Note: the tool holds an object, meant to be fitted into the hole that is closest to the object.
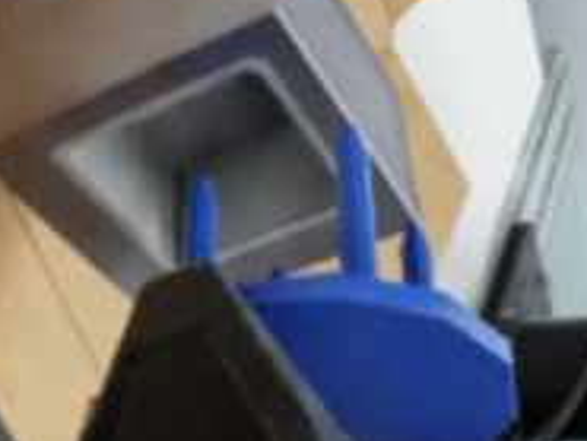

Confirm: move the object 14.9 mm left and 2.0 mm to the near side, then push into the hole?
No. Swing the object's back end 3° right, pivoting on its leading end. Then make that move, and guide it straight in.

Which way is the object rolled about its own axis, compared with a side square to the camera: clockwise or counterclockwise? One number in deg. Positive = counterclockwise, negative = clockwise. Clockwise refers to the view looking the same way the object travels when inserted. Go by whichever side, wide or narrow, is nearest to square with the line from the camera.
+25

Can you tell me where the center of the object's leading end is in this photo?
(310, 204)

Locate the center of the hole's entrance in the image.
(211, 177)

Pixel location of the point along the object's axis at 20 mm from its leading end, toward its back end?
(314, 309)

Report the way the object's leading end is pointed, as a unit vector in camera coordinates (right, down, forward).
[-0.06, -0.81, 0.59]

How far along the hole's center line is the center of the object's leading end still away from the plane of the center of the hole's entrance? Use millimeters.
5.0 mm

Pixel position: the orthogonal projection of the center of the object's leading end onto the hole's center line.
(212, 201)

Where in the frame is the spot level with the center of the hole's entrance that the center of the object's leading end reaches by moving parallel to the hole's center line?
(308, 180)
